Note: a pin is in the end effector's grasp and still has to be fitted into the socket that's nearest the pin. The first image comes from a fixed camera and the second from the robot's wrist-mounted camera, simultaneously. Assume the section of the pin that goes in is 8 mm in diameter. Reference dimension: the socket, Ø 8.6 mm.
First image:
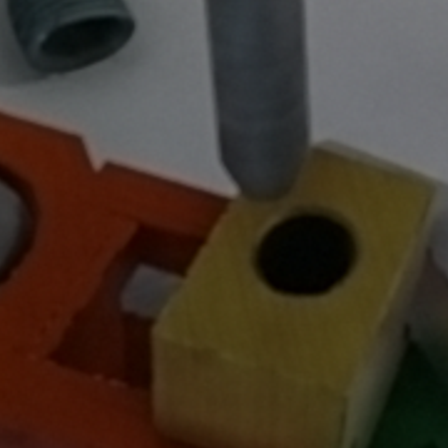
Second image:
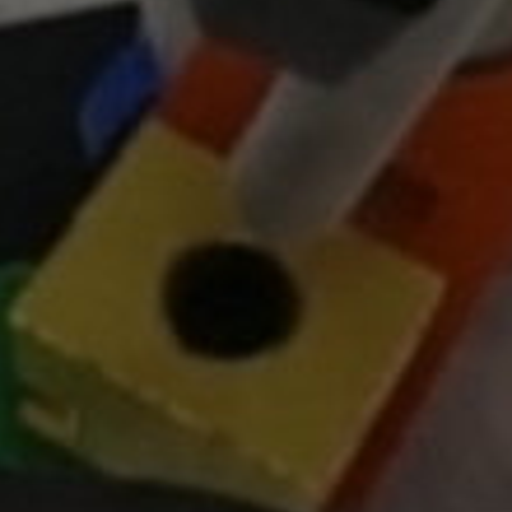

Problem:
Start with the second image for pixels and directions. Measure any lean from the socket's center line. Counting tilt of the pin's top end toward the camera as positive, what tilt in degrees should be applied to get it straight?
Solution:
6°
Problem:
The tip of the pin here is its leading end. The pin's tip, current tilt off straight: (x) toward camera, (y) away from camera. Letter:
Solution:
x
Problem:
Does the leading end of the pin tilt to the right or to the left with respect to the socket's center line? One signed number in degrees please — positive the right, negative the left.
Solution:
-10
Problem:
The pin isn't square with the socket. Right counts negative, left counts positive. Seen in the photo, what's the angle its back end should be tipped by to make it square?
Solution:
10°
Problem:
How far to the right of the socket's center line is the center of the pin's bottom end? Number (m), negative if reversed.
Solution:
0.0014
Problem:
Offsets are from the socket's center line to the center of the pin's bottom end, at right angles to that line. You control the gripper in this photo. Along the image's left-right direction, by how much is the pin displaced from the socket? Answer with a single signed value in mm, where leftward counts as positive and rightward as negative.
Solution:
-1.4 mm
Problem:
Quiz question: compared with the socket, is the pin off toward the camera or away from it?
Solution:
Away from it
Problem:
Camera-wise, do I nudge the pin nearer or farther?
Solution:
nearer
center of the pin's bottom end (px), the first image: x=267, y=184
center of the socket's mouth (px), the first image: x=308, y=251
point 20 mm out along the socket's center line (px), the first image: x=318, y=103
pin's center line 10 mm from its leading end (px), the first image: x=261, y=94
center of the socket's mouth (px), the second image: x=230, y=300
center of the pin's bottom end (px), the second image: x=271, y=212
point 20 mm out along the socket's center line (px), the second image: x=253, y=188
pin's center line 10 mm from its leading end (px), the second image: x=316, y=144
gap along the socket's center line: 0.0076 m
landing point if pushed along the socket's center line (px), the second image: x=262, y=252
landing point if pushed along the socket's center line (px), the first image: x=266, y=237
